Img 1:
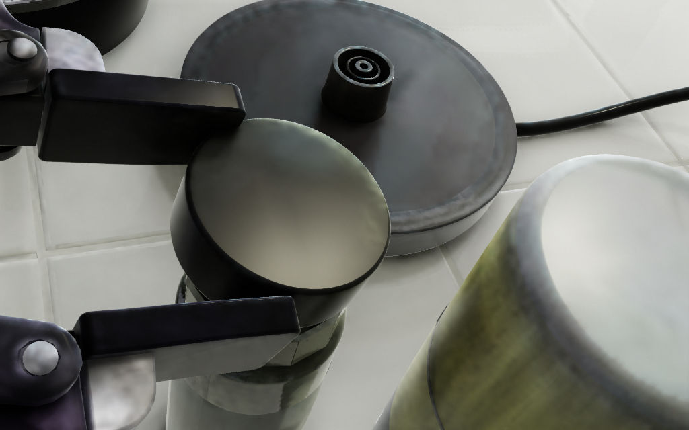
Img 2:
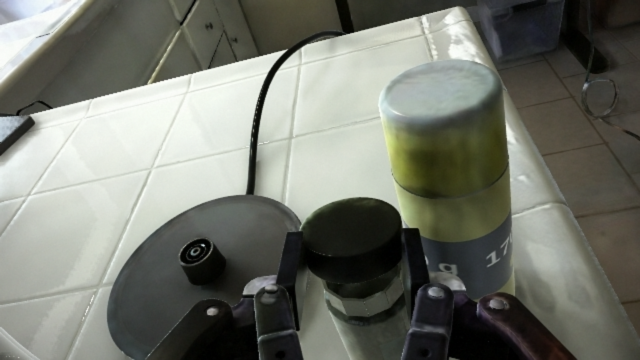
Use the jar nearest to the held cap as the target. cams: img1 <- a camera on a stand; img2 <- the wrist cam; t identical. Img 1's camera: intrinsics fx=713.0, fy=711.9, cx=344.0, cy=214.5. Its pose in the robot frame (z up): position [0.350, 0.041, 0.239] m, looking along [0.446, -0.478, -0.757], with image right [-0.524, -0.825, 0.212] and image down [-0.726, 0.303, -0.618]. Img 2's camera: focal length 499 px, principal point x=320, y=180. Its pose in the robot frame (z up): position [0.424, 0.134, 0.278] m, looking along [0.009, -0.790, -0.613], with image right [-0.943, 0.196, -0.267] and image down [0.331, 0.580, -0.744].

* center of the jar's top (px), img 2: x=360, y=266
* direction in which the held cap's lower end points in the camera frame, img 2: [0.21, 0.85, 0.47]
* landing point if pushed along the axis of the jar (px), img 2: x=361, y=269
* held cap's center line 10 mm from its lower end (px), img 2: x=350, y=232
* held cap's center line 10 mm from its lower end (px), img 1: x=286, y=210
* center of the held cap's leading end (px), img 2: x=354, y=250

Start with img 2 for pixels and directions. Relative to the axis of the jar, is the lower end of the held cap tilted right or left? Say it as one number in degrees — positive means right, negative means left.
-5

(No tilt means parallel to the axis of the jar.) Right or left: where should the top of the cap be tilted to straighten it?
left
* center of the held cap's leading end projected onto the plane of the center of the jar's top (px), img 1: x=263, y=272
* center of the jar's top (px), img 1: x=271, y=269
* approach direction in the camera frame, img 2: [0.27, 0.74, 0.61]
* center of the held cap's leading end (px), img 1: x=271, y=238
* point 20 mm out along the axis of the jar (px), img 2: x=350, y=237

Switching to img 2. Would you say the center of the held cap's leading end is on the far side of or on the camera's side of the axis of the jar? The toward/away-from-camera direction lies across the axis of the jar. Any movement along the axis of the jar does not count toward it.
camera's side

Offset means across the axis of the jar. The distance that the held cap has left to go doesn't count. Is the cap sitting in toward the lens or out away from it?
in

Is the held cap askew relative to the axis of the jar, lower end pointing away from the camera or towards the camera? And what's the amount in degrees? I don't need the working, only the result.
towards, 9°

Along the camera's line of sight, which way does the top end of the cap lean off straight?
Away from the camera

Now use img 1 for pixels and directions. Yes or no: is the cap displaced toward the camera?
Yes

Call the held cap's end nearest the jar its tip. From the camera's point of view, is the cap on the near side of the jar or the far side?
The near side.
